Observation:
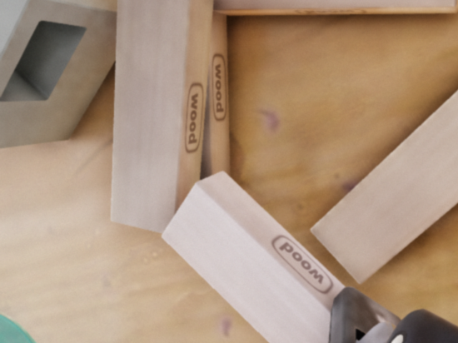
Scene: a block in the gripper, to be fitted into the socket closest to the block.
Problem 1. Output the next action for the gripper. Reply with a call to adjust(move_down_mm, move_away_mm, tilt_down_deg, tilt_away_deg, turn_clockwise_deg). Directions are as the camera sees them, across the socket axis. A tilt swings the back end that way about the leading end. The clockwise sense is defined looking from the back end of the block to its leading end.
adjust(-0.3, -0.4, -1, 1, 9)
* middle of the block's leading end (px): [191, 203]
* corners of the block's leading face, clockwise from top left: [195, 181], [223, 169], [188, 221], [159, 236]
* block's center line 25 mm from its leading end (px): [249, 259]
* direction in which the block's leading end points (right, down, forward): [-0.72, -0.68, 0.08]
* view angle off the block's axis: 74.5°
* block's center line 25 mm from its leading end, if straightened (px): [251, 258]
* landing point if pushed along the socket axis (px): [43, 65]
